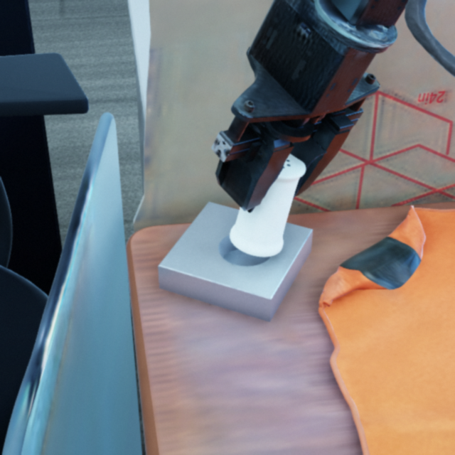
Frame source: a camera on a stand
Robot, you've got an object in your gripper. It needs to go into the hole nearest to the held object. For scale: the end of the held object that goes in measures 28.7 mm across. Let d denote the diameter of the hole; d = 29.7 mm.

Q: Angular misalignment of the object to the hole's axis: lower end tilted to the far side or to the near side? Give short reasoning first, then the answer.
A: If it were straight, the object would be seen about 52° from end-on
It's seen about 58° from end-on
Its top leans 58 - 52 = 6° to the far side, so its lower end points to the near side
=> near side

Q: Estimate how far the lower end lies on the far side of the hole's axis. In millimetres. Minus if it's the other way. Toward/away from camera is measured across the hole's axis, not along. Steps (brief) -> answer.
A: Lower end at (255, 241), hole at (246, 248)
Gap along the axis ≈ 7.7 mm
Pushed straight in, it lands at (255, 252)
Its miss has a component of 4.2 px to the near side
Scale that way ≈ 1.17 px/mm
Offset = 4.2 / 1.17 = 3.6 mm
=> -3.6

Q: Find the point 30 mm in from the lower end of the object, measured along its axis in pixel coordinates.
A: (268, 193)

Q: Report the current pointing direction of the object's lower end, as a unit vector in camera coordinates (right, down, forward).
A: [-0.20, 0.82, 0.53]

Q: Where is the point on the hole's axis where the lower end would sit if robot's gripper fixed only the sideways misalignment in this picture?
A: (246, 237)

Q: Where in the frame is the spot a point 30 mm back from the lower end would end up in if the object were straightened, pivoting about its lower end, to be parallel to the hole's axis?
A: (257, 195)
